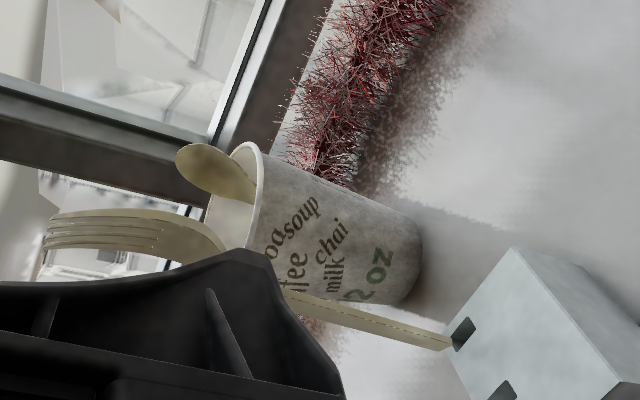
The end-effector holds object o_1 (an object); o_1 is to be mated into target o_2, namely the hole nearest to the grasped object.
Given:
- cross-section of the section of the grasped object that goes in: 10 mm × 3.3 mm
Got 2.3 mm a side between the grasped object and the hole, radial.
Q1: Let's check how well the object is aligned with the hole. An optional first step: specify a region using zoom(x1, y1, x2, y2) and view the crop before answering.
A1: zoom(380, 280, 500, 400)
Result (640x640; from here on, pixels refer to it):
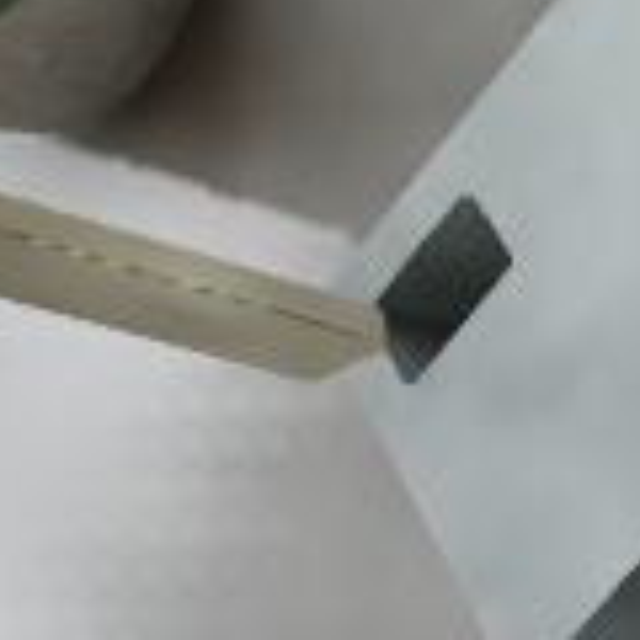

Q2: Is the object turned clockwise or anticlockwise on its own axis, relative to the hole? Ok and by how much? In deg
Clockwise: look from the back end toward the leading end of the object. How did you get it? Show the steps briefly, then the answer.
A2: Across its leading end, its midline runs from (346, 325) to (349, 366)
Matched to the hole, that would run from (340, 330) to (354, 361)
So it's rolled about 24° clockwise
=> Clockwise, 24°

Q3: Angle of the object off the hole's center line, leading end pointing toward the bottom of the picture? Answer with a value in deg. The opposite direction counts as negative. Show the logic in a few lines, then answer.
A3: Leading end at (347, 345)
30 mm back along its center line: (15, 249)
If it were straight, that would be at (20, 290)
The difference has a component of 39.3 px toward the top of the picture
At about 14.5 px/mm, that's 39.3 / 14.5 = 2.7 mm
Its back end leans asin(2.7 / 30) = 5° that way, so its leading end points toward the bottom of the picture
=> 5

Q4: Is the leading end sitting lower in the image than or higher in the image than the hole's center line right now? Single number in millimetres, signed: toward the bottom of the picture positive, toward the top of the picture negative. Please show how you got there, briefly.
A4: Leading end at (347, 345), hole at (438, 287)
Gap along the axis ≈ 8.0 mm
Pushed straight in, it lands at (428, 359)
Its miss has a component of 72.7 px toward the bottom of the picture
Scale that way ≈ 13.44 px/mm
Offset = 72.7 / 13.44 = 5.4 mm
=> 5.4

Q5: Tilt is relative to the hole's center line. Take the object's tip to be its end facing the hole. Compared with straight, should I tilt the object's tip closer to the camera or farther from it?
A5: Farther from the camera.

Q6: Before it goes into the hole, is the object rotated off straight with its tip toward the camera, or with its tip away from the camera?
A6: It's rotated with its tip toward the camera.

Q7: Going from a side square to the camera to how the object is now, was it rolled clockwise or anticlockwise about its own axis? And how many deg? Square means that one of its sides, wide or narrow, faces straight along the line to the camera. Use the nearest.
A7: Anticlockwise, 28°

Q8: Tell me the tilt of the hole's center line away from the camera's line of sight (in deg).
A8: 47°

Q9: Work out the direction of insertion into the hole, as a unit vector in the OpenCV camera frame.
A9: [0.87, 0.25, 0.43]

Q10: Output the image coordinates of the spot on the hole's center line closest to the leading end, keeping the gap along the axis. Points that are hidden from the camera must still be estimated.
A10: (358, 272)
